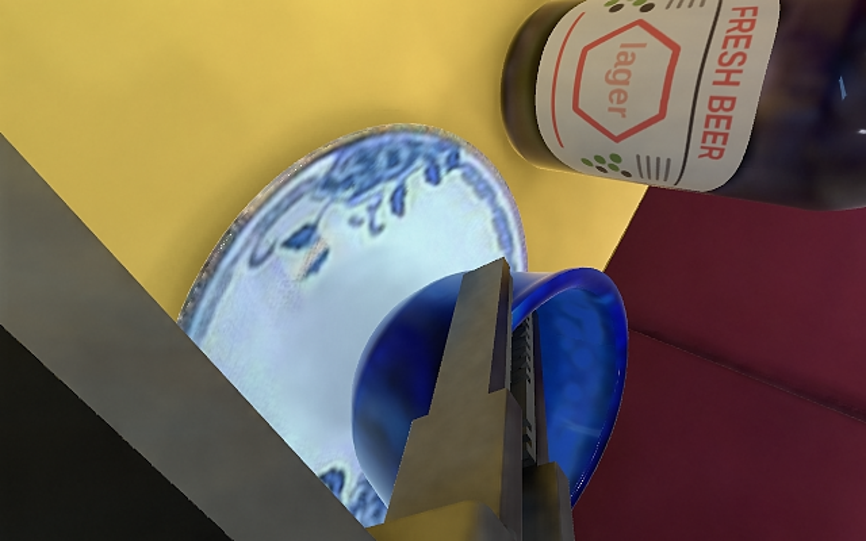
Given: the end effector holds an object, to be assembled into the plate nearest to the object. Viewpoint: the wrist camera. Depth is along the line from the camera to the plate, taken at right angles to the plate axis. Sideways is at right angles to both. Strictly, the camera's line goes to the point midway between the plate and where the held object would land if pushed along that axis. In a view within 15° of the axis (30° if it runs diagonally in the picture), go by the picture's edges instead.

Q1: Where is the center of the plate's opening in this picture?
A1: (398, 359)
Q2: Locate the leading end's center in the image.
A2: (419, 366)
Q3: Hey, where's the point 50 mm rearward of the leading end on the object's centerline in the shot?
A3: (536, 429)
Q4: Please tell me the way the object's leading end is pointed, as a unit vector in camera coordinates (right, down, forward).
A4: [-0.71, -0.26, 0.65]
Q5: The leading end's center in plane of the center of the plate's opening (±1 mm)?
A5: No
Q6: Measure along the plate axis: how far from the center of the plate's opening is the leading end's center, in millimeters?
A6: 9.5 mm
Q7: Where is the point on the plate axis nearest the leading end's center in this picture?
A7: (416, 368)
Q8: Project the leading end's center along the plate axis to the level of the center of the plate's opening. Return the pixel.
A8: (400, 357)
